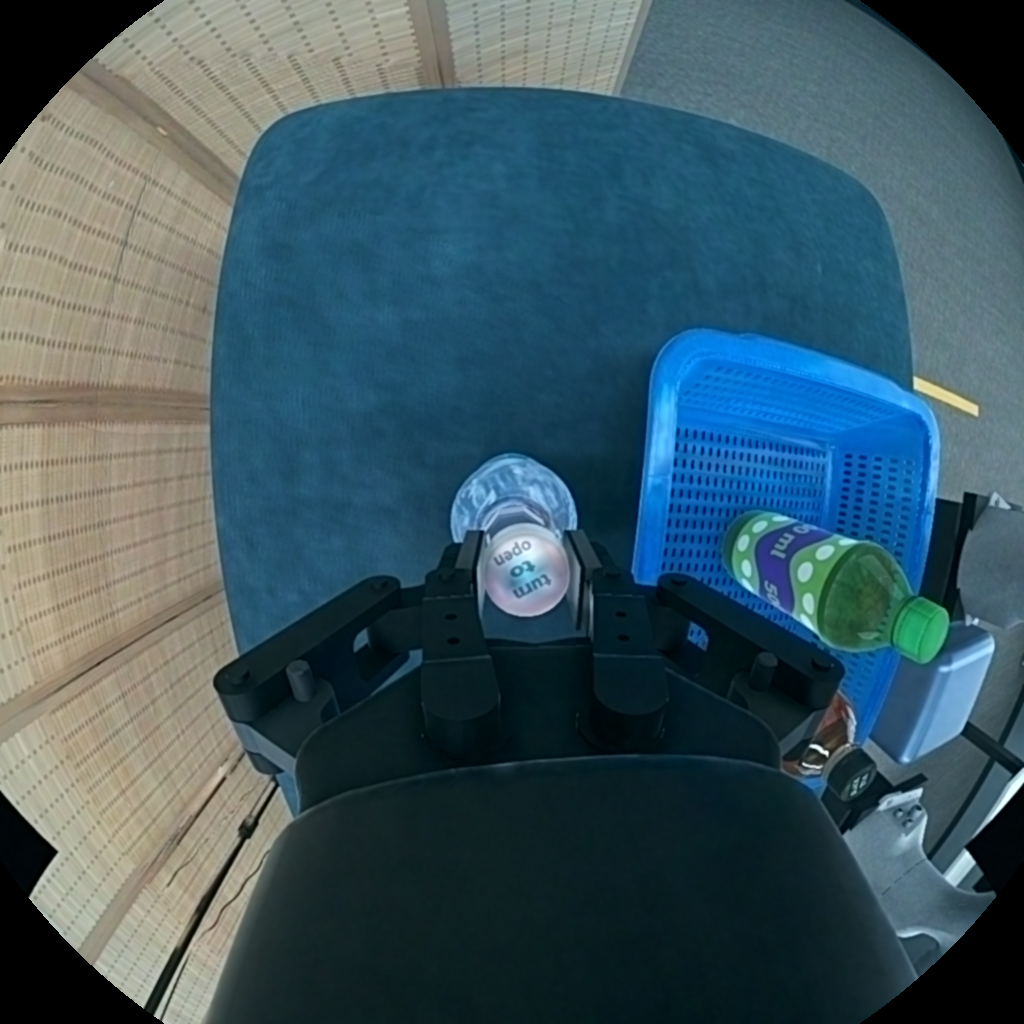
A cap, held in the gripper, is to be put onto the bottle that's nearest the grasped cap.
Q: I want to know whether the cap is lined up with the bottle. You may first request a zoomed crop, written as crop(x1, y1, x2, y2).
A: crop(430, 460, 600, 630)
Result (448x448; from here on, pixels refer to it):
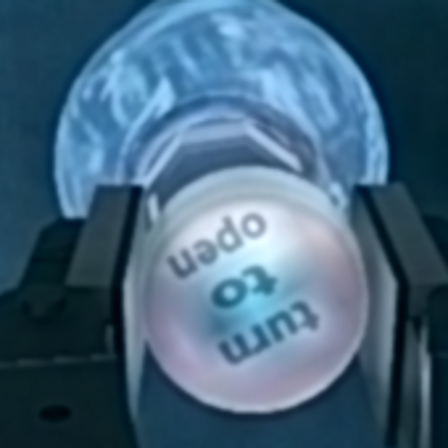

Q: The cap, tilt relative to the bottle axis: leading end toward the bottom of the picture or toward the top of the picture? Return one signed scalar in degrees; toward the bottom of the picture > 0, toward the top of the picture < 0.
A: 2

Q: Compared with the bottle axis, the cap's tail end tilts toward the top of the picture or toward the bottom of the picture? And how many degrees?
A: 2° up

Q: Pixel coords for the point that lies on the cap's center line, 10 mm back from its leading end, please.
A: [252, 293]

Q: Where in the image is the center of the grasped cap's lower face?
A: [250, 274]

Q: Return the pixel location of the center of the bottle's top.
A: [225, 220]

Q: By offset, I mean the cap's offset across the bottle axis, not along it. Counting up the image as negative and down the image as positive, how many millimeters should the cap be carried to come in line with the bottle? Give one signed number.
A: -6.7 mm

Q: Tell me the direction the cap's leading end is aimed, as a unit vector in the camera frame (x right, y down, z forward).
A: [-0.01, -0.13, 0.99]

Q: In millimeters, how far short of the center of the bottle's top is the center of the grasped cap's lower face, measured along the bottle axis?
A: Hard to tell from nearly end-on: roughly 0 to 8 mm. A look from the side would settle it.

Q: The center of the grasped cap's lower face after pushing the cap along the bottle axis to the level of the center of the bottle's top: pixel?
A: [248, 265]
